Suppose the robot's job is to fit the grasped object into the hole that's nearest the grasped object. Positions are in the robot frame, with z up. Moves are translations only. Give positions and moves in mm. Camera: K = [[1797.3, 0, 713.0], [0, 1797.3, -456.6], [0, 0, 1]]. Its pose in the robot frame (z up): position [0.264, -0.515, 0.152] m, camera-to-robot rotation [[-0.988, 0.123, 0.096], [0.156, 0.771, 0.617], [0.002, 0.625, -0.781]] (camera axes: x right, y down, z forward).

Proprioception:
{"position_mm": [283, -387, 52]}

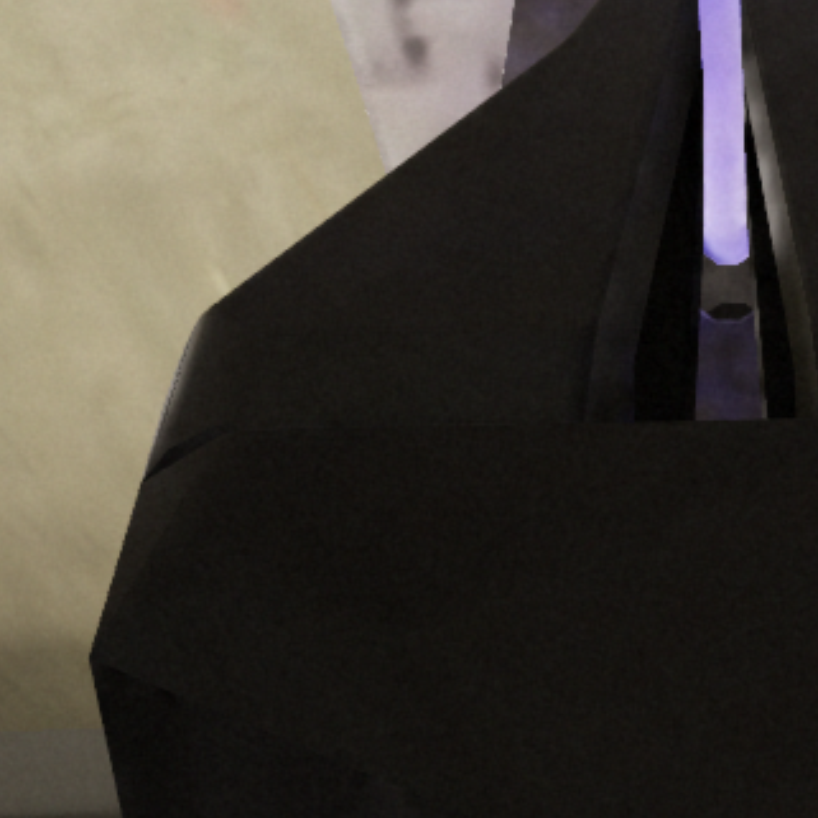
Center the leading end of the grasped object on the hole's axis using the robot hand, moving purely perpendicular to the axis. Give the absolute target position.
[283, -387, 55]

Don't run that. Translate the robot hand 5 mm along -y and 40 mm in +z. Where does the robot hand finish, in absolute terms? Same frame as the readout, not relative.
[283, -392, 92]
